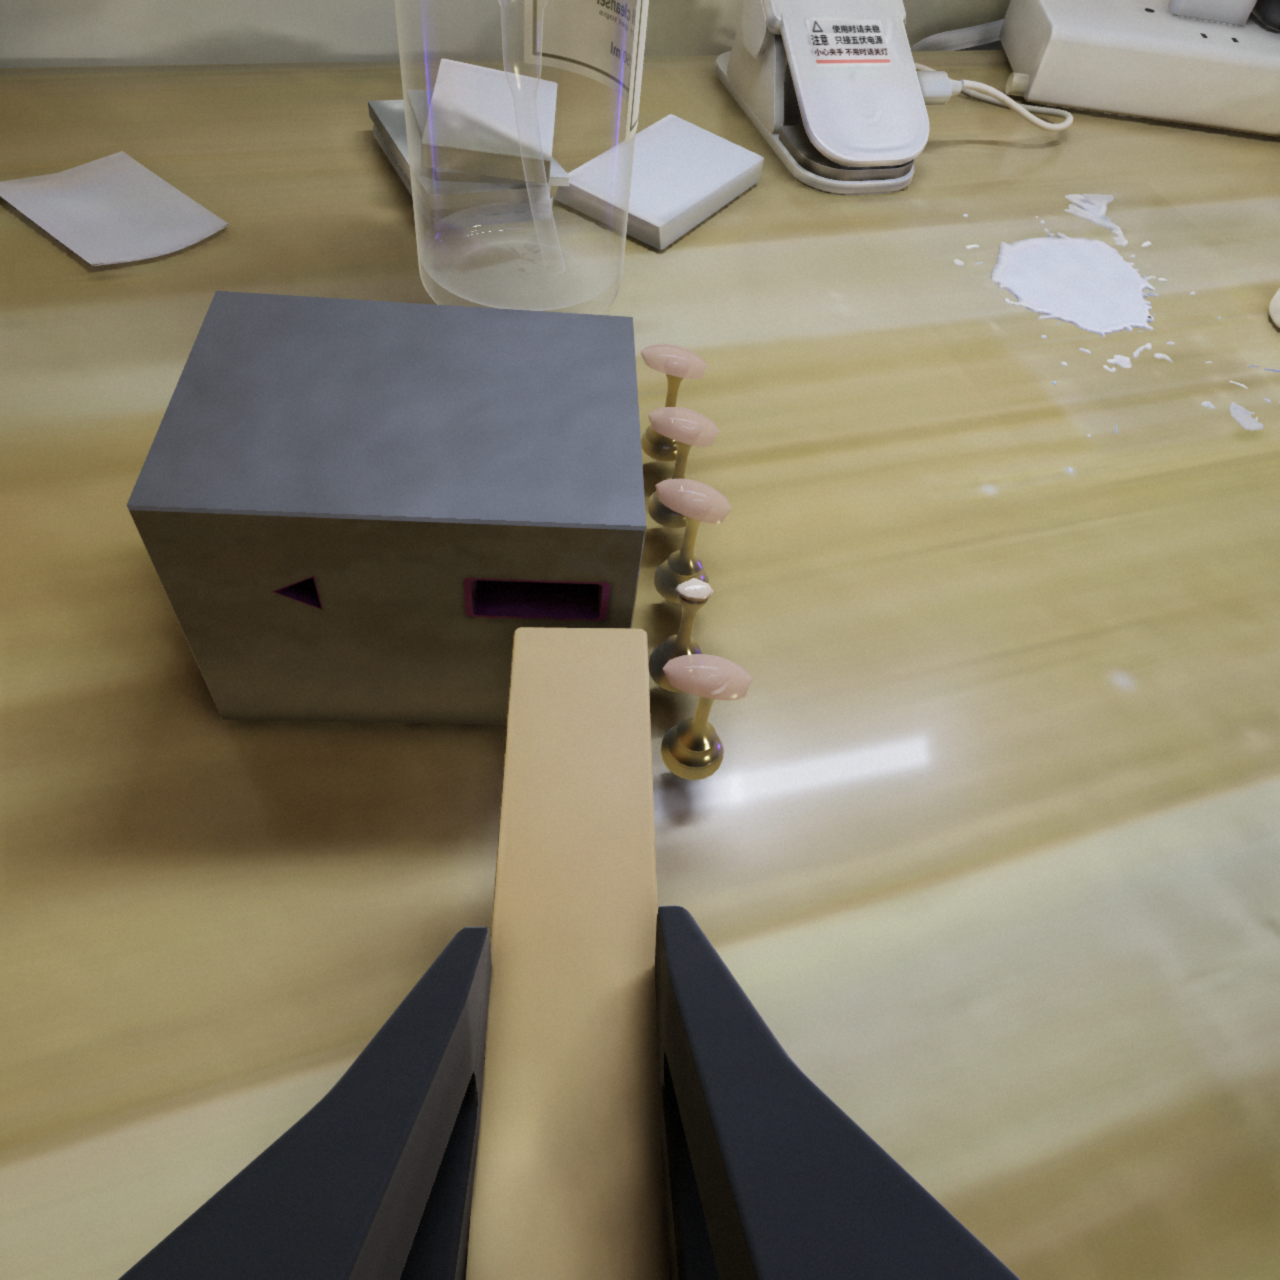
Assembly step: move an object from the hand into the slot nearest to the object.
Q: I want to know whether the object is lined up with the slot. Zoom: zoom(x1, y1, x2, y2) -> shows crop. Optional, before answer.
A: zoom(230, 480, 910, 1160)
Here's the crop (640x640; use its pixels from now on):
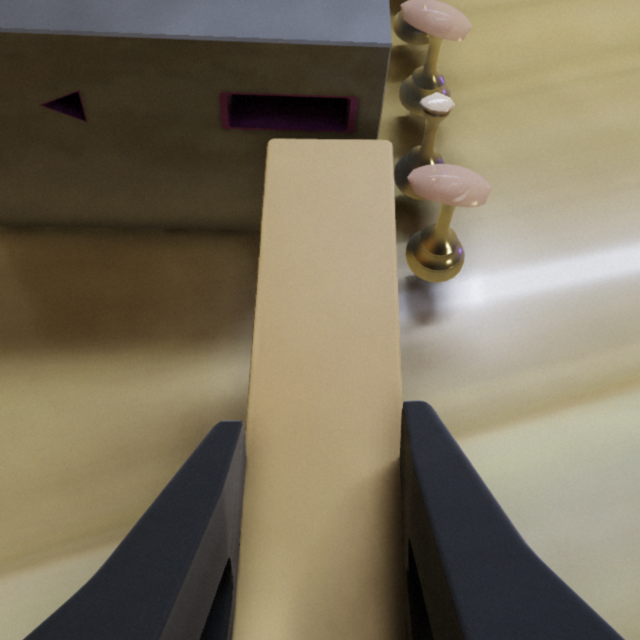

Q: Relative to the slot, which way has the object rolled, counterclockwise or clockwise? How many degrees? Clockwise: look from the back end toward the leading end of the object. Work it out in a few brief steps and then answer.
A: Across its leading end, its midline runs from (268, 152) to (391, 153)
Matched to the slot, that would run from (268, 150) to (391, 155)
So it's rolled about 3° counterclockwise
So: Counterclockwise, 3°

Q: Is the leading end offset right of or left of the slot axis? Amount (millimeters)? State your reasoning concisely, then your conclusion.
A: Leading end at (330, 152), slot at (289, 112)
Gap along the axis ≈ 11.8 mm
Pushed straight in, it lands at (329, 97)
Its miss has a component of 40.7 px right
Scale that way ≈ 5.95 px/mm
Offset = 40.7 / 5.95 = 6.8 mm
So: Right, 6.8 mm

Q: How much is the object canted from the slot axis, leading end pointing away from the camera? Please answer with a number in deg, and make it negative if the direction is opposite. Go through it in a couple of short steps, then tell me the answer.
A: Leading end at (330, 152)
50 mm back along its center line: (324, 467)
If it were straight, that would be at (331, 469)
The difference has a component of 1.7 px toward the camera
At about 2.73 px/mm, that's 1.7 / 2.73 = 0.6 mm
Its back end leans asin(0.6 / 50) = 1° that way, so its leading end points away from the camera
So: 1

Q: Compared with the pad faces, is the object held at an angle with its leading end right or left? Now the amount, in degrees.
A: 0°

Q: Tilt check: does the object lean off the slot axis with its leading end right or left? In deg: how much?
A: Right, 1°

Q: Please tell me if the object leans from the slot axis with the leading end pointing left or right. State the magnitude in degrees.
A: Right, 1°

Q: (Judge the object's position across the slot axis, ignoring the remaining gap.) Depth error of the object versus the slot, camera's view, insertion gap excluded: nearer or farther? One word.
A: nearer

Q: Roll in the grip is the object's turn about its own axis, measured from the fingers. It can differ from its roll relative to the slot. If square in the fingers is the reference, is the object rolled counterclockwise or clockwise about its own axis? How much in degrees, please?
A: Clockwise, 1°
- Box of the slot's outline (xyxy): [226, 94, 351, 130]
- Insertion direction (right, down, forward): [-0.04, -0.79, 0.62]
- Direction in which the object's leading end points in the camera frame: [-0.02, -0.78, 0.63]
